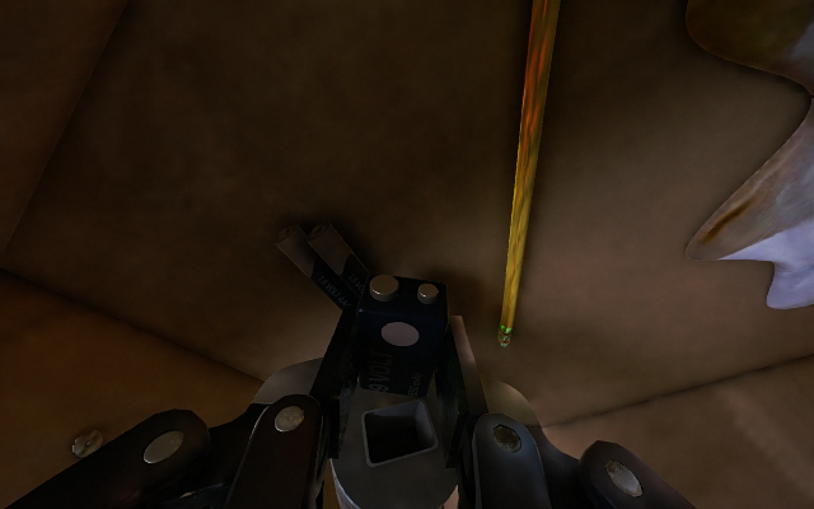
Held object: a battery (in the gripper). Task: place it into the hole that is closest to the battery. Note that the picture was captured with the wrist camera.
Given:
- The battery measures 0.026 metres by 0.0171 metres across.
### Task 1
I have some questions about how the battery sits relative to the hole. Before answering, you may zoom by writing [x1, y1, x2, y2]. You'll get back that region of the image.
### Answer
[210, 199, 520, 509]
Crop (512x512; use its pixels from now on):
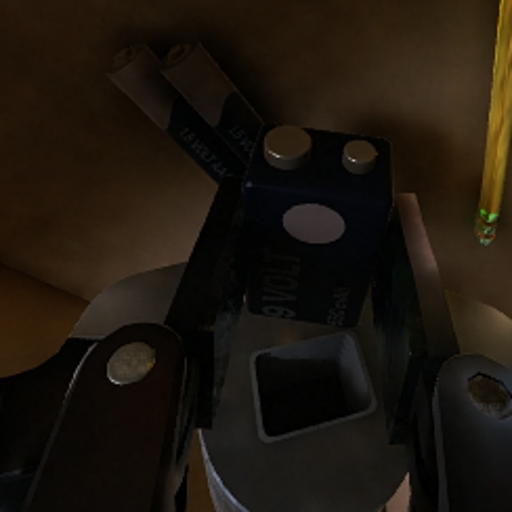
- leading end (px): (306, 289)
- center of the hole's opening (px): (312, 381)
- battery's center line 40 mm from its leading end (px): (320, 176)
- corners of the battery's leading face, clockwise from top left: (260, 250), (360, 265), (358, 332), (244, 316)
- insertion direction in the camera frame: [-0.11, 0.79, 0.60]
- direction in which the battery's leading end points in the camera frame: [-0.09, 0.79, 0.60]
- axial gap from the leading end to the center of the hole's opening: 30 mm
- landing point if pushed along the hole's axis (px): (297, 344)
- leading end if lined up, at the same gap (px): (323, 328)
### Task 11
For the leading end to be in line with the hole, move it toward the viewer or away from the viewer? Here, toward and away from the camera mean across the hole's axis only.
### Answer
toward
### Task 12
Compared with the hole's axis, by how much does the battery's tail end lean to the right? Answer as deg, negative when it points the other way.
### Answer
-1
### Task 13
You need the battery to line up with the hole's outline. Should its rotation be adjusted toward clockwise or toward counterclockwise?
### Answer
It should be adjusted toward counterclockwise.
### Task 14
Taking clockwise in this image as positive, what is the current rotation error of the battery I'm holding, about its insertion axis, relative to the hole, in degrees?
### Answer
+21°
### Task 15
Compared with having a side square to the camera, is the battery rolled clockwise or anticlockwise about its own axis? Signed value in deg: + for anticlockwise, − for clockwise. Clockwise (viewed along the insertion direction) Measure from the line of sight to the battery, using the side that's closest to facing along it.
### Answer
-1
